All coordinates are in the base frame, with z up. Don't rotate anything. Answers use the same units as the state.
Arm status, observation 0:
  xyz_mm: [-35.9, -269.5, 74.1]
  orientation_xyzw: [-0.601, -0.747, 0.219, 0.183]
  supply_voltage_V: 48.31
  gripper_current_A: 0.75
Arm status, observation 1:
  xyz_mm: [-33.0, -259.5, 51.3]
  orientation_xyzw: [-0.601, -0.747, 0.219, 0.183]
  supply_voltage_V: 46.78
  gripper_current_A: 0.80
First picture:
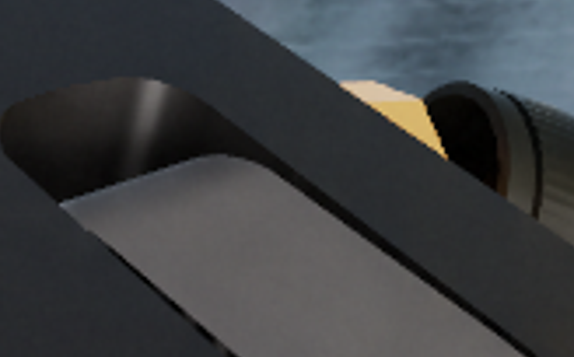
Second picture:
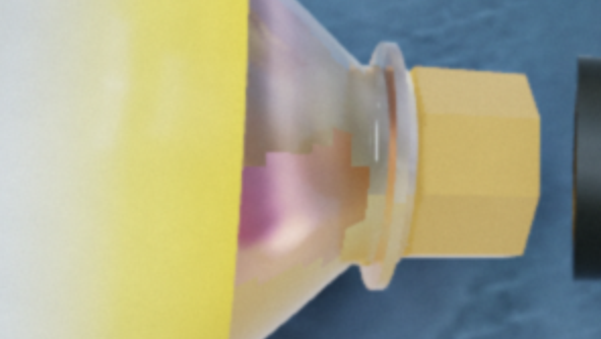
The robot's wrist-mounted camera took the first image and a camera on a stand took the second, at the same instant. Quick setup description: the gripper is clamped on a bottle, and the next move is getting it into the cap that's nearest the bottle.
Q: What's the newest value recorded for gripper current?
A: 0.80 A
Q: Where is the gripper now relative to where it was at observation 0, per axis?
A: [2.9, 10.0, -22.8]
